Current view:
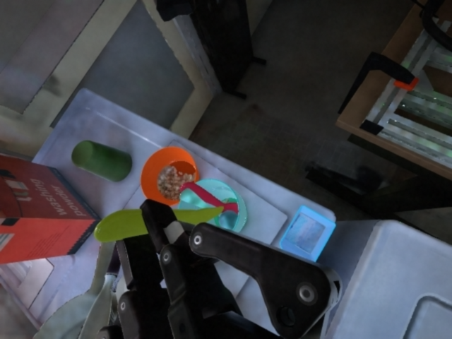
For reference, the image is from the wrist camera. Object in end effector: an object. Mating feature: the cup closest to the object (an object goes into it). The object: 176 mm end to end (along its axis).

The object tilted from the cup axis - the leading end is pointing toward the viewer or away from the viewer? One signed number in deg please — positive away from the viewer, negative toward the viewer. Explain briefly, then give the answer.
Leading end at [221, 211]
50 mm back along its center line: [205, 213]
If it were straight, that would be at [209, 208]
The difference has a component of 3.2 px away from the viewer
At about 0.9 px/mm, that's 3.2 / 0.9 = 3.6 mm
Its rear end leans asin(3.6 / 50) = 4° that way, so its leading end points toward the viewer
Final answer: -4
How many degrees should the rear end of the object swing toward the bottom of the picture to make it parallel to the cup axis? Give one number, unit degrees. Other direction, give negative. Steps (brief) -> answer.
Leading end at [221, 211]
50 mm back along its center line: [205, 213]
If it were straight, that would be at [209, 208]
The difference has a component of 5.2 px toward the bottom of the picture
At about 0.97 px/mm, that's 5.2 / 0.97 = 5.4 mm
Its rear end leans asin(5.4 / 50) = 6° that way, so its leading end points toward the top of the picture
Final answer: -6
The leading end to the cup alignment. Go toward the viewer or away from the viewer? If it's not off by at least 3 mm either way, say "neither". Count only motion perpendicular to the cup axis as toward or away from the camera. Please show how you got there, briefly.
Leading end at [221, 211], cup at [207, 210]
Gap along the axis ≈ 7.1 mm
Pushed straight in, it lands at [223, 211]
Its miss has a component of 15.4 px toward the viewer
Scale that way ≈ 0.73 px/mm
Offset = 15.4 / 0.73 = 21.1 mm
Final answer: away
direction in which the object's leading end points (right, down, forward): [0.33, 0.15, 0.93]
